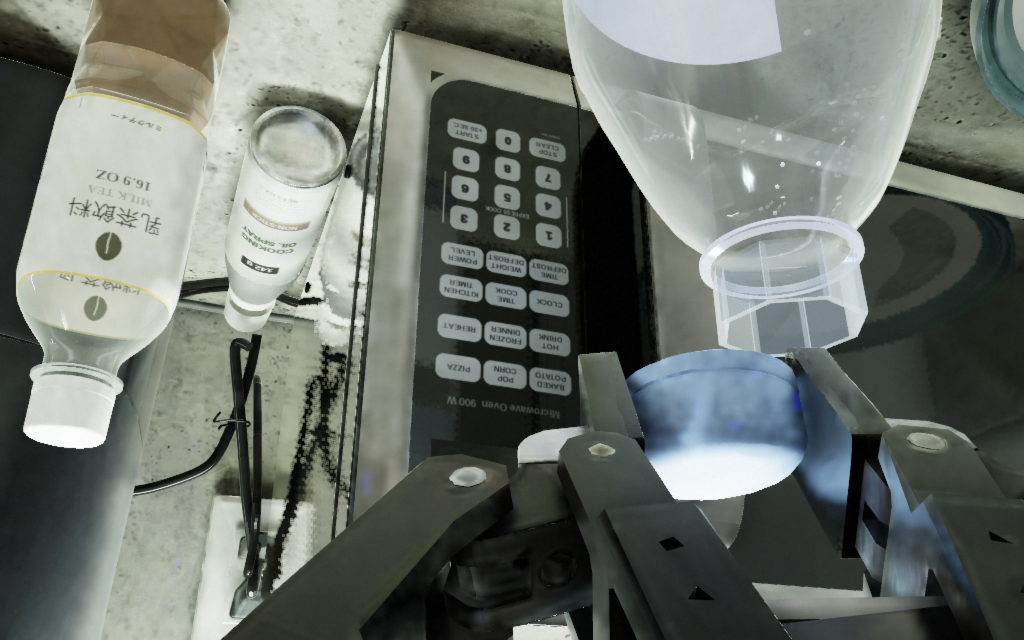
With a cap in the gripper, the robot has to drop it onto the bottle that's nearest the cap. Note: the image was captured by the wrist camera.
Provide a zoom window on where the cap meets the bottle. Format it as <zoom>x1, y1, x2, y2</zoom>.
<zoom>470, 80, 950, 560</zoom>
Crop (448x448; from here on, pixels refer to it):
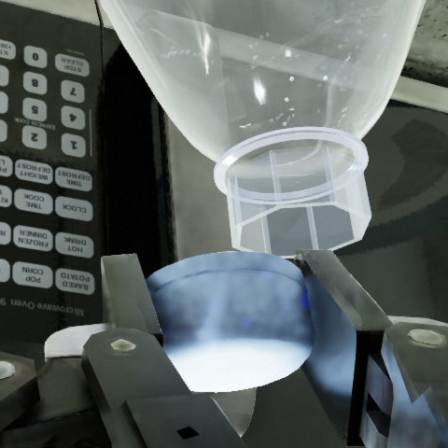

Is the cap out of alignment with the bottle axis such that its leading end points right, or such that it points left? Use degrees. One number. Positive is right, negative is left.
-3

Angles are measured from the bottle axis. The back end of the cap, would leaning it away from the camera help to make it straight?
Yes

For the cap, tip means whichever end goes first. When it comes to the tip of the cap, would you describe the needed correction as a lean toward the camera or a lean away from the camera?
Toward

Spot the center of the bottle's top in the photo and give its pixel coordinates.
[299, 233]

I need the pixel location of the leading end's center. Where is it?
[217, 290]

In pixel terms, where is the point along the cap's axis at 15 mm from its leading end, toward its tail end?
[228, 362]

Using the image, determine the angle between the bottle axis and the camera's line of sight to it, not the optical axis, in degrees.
66°

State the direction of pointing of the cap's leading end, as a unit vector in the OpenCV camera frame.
[-0.02, -0.85, 0.53]

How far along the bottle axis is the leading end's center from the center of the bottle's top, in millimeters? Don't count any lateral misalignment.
10.8 mm

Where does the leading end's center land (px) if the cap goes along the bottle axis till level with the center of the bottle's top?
[213, 240]
